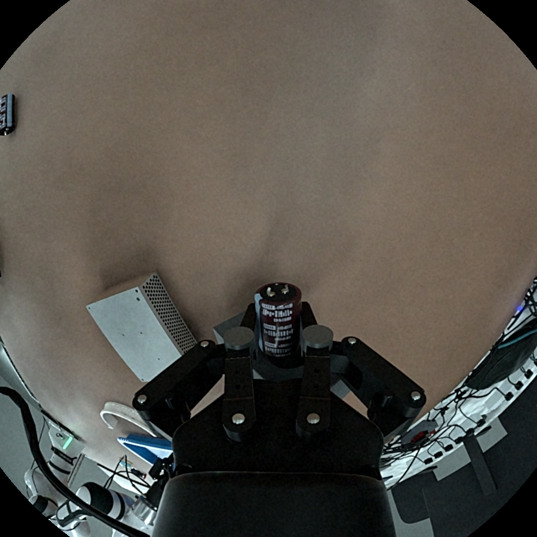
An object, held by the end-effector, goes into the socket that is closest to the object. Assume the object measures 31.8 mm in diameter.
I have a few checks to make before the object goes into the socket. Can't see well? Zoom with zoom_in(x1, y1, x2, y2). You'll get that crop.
zoom_in(200, 250, 350, 400)
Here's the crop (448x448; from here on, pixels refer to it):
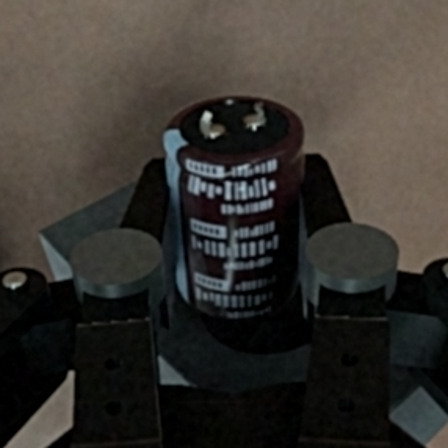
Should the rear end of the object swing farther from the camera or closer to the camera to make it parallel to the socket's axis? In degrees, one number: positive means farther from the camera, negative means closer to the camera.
0
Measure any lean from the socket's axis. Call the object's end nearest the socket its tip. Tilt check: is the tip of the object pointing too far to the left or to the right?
left
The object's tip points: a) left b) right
a
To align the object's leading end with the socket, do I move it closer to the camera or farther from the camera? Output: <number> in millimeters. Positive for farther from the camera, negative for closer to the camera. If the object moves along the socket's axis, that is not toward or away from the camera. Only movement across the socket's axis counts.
-5.3
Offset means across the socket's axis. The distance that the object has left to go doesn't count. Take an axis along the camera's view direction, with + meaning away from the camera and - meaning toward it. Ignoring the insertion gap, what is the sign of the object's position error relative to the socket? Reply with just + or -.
+
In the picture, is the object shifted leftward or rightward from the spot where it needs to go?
It's shifted leftward.
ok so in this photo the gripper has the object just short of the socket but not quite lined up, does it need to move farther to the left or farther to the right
farther to the right
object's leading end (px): [238, 279]
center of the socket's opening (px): [270, 301]
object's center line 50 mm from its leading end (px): [233, 110]
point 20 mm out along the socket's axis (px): [262, 243]
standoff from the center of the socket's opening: 4.8 mm
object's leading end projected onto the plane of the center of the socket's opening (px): [241, 292]
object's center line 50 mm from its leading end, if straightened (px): [208, 113]
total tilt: 6°
